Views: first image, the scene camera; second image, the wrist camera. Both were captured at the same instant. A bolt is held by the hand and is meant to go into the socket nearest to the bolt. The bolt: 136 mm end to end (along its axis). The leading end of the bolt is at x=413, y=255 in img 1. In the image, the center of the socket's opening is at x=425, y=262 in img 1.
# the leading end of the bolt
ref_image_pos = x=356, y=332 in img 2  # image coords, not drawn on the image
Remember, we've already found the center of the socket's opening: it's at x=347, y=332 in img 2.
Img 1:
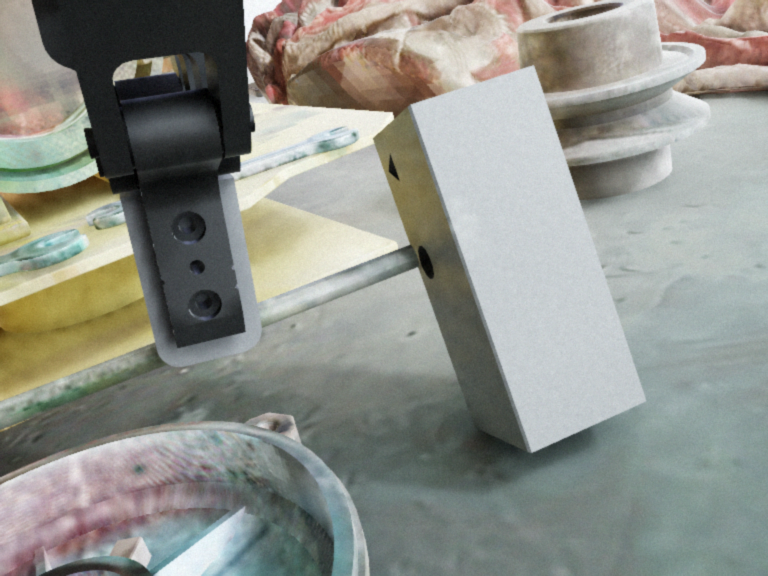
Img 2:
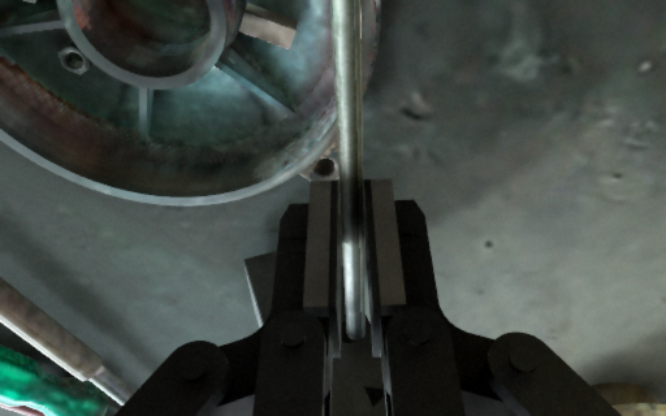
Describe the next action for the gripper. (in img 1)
Shift the bolt 2.5 mm toward the bottom of the picture and 1.7 mm to the near side. Then guide it straight in.
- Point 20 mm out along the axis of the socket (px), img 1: x=347, y=291
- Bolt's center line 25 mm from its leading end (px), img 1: x=315, y=293
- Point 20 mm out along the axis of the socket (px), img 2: x=345, y=290
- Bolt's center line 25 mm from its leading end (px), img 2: x=354, y=277
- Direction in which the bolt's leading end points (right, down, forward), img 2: [0.05, 0.76, 0.64]
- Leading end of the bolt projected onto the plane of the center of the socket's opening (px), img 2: x=356, y=336
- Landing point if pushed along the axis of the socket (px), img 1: x=420, y=253
